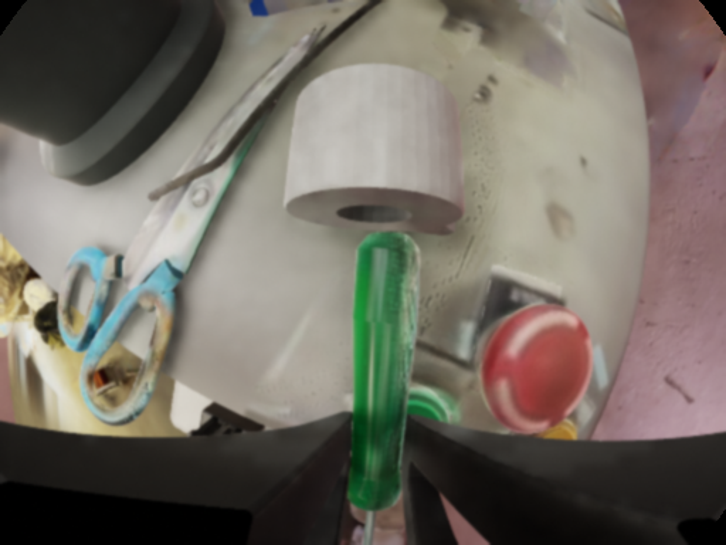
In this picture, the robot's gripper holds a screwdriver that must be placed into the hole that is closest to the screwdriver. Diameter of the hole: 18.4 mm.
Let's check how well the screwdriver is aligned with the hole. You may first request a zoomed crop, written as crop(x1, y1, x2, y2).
crop(210, 140, 520, 450)
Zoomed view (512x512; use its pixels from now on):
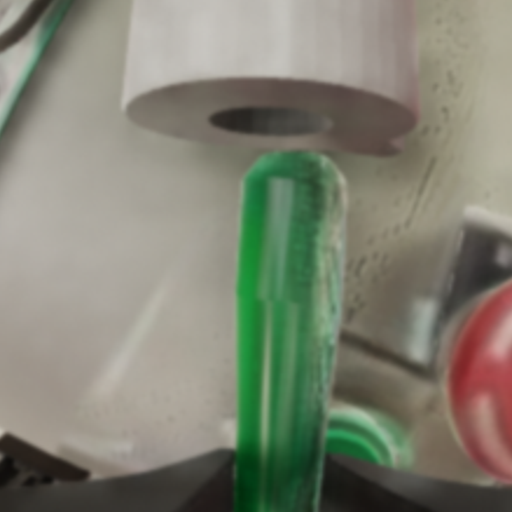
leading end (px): [295, 153]
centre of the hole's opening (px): [270, 123]
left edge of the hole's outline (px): [208, 121]
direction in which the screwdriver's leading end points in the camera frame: [0.05, -1.00, 0.03]
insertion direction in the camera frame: [0.04, -1.00, 0.04]
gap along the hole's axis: 4.6 mm
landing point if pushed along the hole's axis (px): [296, 122]
